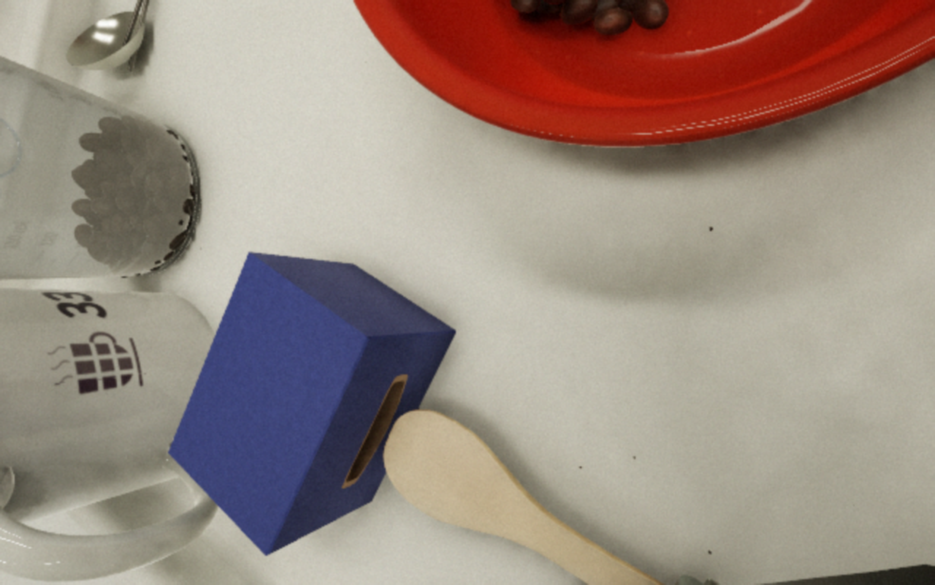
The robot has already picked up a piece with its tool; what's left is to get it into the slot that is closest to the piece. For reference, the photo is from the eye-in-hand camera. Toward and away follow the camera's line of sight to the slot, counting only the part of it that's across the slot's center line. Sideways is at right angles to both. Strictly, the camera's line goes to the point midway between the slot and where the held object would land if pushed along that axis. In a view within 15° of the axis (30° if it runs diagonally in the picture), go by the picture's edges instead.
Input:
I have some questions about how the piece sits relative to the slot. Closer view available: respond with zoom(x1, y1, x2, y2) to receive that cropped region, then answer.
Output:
zoom(330, 205, 710, 585)
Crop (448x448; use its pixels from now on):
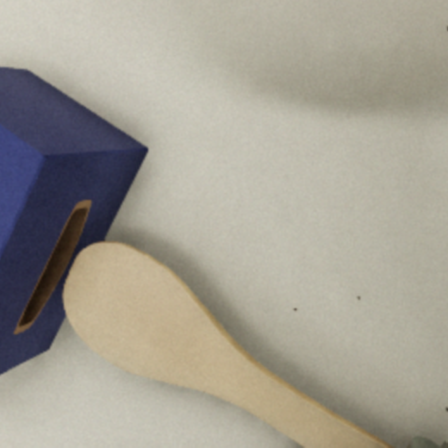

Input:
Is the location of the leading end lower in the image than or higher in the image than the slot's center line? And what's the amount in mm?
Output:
Higher, 1.8 mm

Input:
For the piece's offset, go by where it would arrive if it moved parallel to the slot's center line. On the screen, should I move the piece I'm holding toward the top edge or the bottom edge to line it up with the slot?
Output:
bottom

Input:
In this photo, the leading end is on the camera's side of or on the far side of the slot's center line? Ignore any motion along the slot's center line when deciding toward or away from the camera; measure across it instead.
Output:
Far side

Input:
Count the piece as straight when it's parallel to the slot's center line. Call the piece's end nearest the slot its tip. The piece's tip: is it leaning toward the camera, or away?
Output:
toward

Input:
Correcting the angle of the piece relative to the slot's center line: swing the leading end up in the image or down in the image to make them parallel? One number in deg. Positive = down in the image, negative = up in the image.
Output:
-5

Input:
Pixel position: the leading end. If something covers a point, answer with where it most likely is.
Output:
(70, 269)

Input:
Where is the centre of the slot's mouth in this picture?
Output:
(56, 266)

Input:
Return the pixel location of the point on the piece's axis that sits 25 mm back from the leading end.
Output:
(151, 321)

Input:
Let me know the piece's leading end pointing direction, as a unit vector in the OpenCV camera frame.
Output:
[-0.84, -0.43, 0.33]

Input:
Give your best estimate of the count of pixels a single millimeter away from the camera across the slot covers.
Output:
1.6

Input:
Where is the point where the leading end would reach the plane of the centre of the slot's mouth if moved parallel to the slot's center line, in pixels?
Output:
(65, 264)
